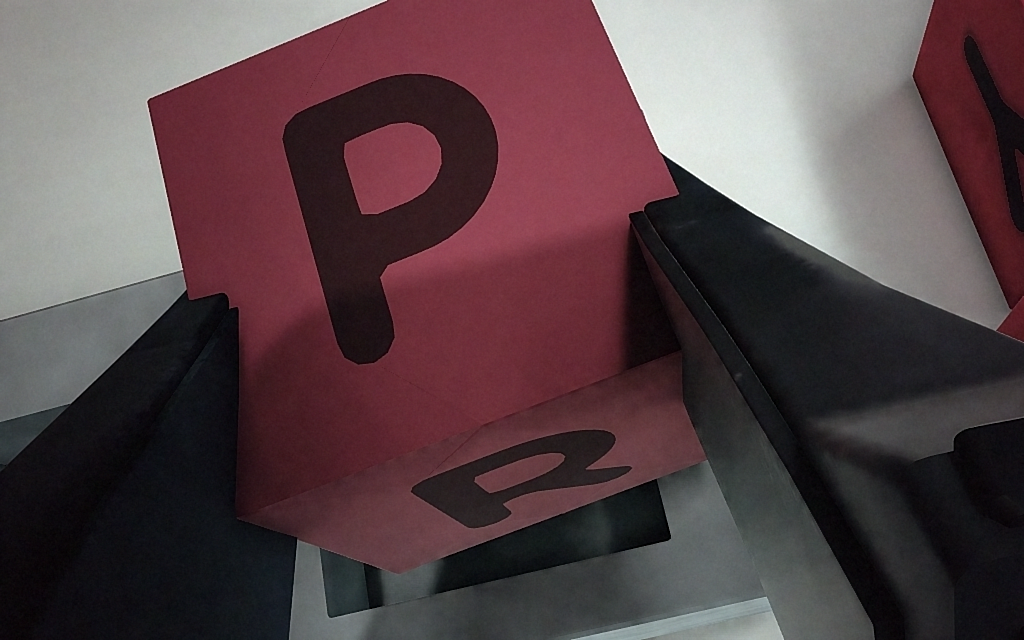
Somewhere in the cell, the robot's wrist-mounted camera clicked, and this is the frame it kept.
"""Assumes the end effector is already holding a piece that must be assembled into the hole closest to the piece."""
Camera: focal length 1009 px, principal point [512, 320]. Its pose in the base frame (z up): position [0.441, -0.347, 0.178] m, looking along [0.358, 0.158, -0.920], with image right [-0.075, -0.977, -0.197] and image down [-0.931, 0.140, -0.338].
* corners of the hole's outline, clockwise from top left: [289, 302], [591, 221], [671, 539], [328, 618]
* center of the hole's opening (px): [465, 411]
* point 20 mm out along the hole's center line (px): [429, 373]
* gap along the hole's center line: 8.9 mm
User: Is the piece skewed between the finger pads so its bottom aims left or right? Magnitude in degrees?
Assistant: 0°
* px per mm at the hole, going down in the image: 6.4
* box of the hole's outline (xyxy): [289, 221, 671, 618]
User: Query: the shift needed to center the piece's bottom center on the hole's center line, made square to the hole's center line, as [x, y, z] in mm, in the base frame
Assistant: [-5.3, 9.1, 0.0]
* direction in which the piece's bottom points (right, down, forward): [0.20, 0.34, 0.92]
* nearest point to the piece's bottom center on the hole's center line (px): [450, 395]
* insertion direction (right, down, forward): [0.20, 0.34, 0.92]
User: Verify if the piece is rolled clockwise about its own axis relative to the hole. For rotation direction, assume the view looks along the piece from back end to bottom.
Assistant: no
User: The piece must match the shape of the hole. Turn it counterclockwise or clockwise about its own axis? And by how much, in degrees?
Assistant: clockwise, 7°
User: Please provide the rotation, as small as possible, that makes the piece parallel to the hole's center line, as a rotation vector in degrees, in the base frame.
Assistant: [0, 0, 0]
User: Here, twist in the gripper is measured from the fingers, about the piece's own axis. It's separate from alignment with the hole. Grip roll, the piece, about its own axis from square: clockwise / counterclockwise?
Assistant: counterclockwise
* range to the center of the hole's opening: 15.4 cm
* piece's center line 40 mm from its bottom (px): [434, 238]
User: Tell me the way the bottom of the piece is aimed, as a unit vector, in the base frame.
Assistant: [0.00, 0.00, -1.00]
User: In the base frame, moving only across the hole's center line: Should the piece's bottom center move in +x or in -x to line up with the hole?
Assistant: -x
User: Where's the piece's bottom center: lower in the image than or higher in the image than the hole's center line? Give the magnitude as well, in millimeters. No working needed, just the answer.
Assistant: higher, 6.0 mm
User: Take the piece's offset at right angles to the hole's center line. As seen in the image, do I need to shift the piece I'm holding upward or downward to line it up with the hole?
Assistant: downward
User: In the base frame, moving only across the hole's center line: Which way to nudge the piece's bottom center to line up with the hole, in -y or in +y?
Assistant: +y
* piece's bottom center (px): [509, 352]
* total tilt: 0°
